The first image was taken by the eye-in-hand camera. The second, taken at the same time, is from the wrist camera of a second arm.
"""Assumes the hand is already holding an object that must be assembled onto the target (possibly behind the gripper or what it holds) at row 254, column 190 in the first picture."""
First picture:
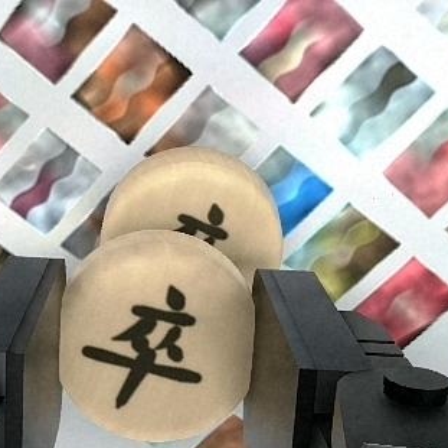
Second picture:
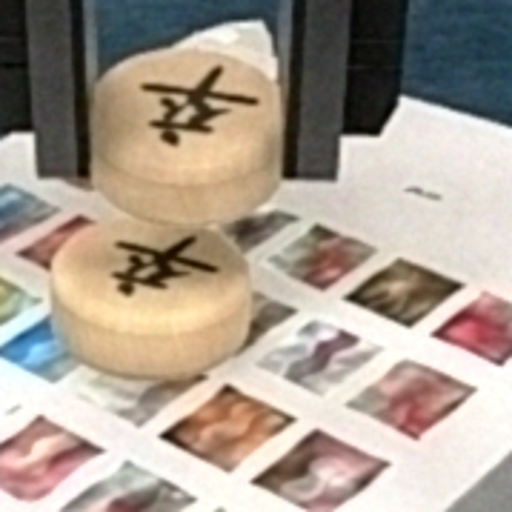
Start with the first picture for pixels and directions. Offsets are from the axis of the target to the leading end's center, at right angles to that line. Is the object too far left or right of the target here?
left
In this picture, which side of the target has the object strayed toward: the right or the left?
It has strayed toward the left.
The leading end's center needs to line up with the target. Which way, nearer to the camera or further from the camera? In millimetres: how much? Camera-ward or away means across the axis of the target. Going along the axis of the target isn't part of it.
nearer, 4.4 mm
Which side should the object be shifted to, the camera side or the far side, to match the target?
The camera side, 4.4 mm.
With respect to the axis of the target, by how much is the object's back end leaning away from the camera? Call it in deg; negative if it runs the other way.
-10
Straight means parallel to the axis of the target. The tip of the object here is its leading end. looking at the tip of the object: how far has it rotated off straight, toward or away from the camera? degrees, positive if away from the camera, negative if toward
+10°
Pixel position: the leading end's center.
[156, 322]
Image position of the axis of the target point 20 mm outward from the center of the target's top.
[190, 327]
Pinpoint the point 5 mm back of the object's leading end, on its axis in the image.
[156, 335]
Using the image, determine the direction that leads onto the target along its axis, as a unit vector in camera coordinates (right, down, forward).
[0.07, -0.44, 0.90]
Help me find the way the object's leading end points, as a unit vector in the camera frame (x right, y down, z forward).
[0.04, -0.28, 0.96]
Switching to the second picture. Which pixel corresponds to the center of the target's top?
[151, 262]
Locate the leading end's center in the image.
[186, 166]
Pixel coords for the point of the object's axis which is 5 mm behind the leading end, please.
[186, 135]
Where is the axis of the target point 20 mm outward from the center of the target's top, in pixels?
[154, 122]
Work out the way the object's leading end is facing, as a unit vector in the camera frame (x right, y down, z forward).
[0.02, 0.84, 0.54]
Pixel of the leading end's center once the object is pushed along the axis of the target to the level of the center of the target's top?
[184, 244]
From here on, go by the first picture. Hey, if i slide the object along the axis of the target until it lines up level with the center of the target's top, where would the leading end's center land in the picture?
[158, 281]
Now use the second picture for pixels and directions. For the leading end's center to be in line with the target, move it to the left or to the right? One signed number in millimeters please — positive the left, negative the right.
4.1
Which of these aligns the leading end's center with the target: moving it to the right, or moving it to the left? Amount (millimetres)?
left, 4.1 mm
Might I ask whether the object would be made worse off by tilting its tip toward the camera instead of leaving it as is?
No
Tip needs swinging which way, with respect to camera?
Toward the camera.
